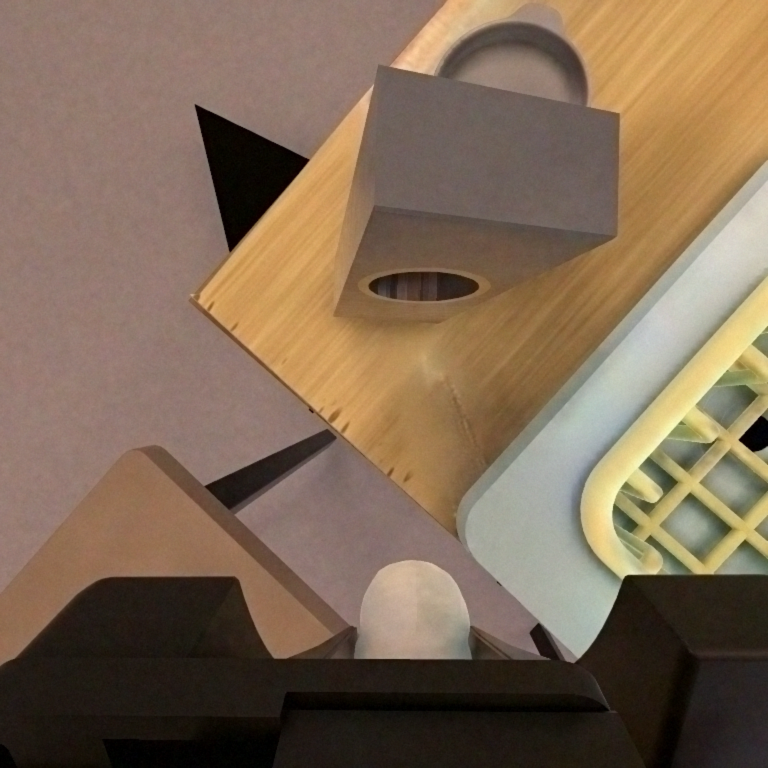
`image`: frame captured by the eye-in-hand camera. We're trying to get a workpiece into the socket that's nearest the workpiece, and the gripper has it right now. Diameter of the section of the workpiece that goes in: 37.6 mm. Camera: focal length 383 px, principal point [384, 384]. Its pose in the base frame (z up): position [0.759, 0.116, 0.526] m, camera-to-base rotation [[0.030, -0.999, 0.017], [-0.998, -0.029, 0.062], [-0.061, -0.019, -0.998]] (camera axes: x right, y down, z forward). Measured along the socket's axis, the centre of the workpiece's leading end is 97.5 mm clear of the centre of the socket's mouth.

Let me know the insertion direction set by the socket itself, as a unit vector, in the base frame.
[1.00, 0.00, 0.00]

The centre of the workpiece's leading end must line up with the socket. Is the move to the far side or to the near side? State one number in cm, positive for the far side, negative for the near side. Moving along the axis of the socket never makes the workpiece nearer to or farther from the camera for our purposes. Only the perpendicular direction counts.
0.35

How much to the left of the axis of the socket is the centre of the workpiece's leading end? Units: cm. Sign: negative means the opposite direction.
-0.05

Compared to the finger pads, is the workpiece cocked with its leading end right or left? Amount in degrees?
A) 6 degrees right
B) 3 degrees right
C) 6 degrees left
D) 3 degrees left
B

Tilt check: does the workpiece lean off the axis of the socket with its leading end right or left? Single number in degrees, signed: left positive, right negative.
0

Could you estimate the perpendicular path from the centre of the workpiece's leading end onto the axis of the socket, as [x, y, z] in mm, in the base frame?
[0.0, 0.3, -3.5]
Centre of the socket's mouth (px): [422, 288]
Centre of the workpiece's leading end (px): [416, 565]
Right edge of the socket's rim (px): [478, 288]
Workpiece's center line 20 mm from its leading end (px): [414, 622]
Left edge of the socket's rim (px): [368, 288]
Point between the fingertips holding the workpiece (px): [408, 636]
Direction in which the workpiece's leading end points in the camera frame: [0.03, -1.00, 0.00]
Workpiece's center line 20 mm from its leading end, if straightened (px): [414, 623]
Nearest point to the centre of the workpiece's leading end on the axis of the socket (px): [415, 560]
